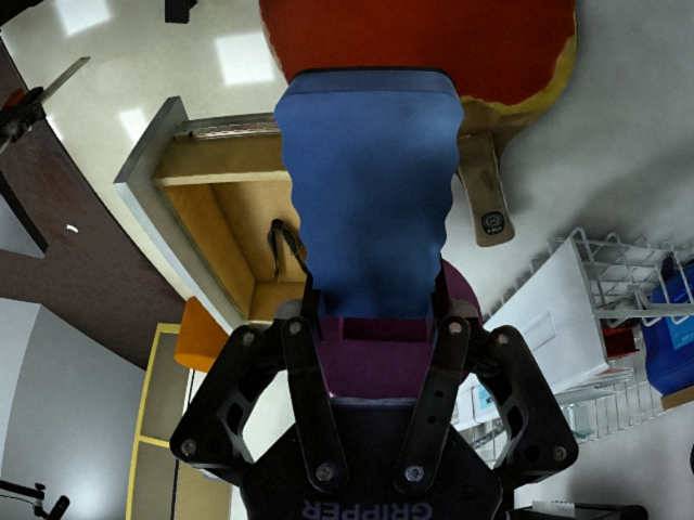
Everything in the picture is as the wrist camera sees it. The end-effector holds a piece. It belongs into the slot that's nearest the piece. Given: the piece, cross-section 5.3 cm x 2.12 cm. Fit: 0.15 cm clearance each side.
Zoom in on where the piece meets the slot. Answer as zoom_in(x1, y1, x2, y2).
zoom_in(190, 90, 560, 460)
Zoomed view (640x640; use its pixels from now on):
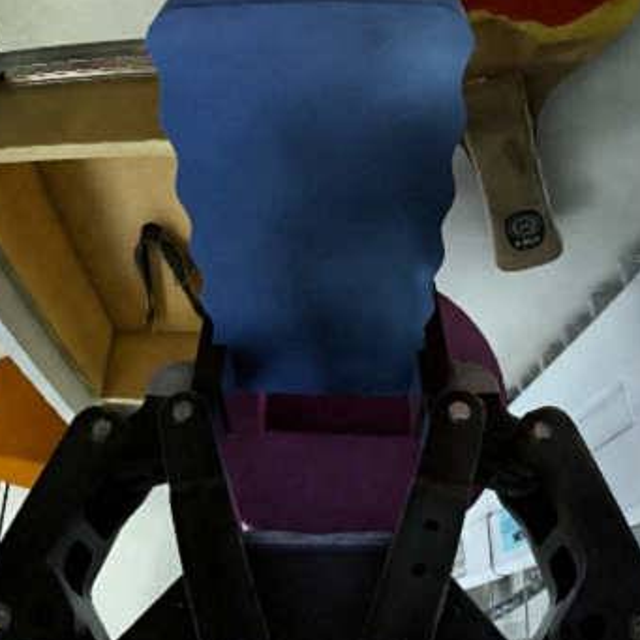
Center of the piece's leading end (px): (321, 364)
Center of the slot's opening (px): (349, 397)
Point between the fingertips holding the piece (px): (323, 299)
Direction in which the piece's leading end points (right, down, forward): [0.07, 0.66, 0.75]
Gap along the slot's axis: 18.6 mm
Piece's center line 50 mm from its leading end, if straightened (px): (321, 258)
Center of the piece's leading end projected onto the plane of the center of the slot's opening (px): (320, 390)
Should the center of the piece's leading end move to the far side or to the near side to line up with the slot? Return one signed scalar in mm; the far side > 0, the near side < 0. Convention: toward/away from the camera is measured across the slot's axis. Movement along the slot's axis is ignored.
-1.7
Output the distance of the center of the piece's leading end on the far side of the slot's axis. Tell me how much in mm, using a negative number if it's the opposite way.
1.7
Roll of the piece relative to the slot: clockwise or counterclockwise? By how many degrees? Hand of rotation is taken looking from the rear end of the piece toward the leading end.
0°
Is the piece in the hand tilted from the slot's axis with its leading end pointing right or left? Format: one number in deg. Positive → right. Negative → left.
1
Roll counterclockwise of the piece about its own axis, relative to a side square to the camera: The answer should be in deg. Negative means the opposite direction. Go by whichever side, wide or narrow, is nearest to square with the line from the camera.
-4
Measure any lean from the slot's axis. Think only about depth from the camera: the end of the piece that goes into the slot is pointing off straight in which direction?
Toward the camera
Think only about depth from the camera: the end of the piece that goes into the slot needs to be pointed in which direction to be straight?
Away from the camera
